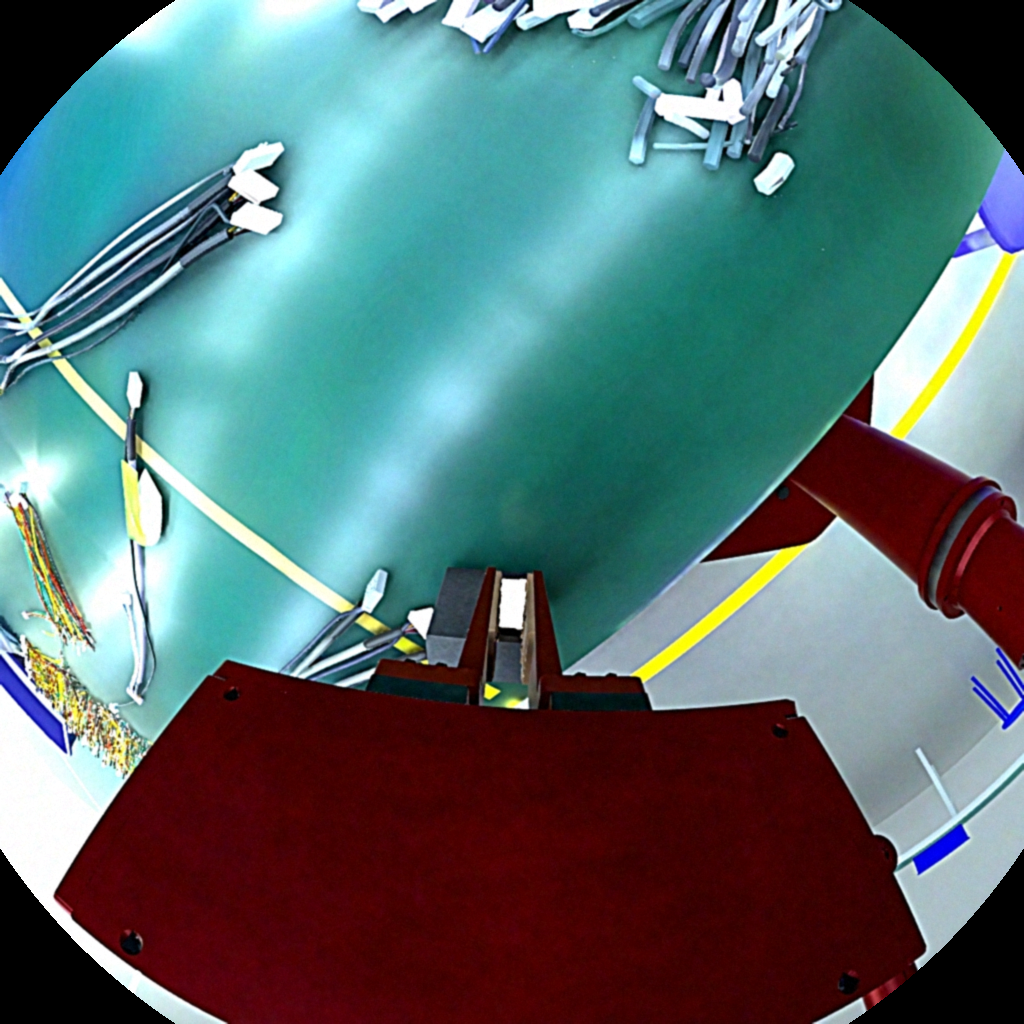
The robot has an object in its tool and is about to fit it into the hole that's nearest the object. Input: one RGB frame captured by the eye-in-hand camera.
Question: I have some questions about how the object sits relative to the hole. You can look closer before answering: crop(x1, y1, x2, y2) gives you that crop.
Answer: crop(450, 550, 550, 650)
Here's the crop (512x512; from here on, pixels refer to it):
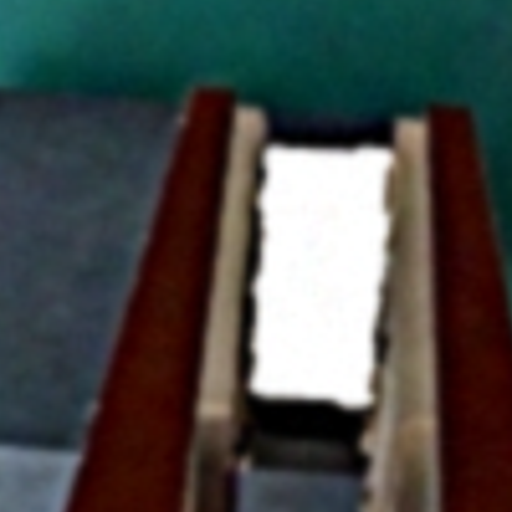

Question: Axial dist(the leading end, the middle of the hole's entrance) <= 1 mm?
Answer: yes
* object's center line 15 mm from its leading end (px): (322, 225)
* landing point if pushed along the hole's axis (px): (308, 390)
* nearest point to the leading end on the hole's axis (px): (334, 402)
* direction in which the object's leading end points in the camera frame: [-0.07, 0.93, 0.36]
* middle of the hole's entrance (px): (333, 409)

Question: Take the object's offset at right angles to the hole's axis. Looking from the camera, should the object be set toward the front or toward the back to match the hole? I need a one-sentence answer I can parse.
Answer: It should be set toward the front.

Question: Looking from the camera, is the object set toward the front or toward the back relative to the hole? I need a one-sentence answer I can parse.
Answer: It is set toward the back.
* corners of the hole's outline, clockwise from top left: (259, 372), (411, 383), (410, 446), (253, 435)
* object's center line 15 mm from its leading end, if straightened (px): (320, 233)

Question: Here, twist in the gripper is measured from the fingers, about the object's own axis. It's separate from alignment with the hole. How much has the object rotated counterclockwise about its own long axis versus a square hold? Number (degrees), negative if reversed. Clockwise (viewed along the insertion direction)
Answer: 1
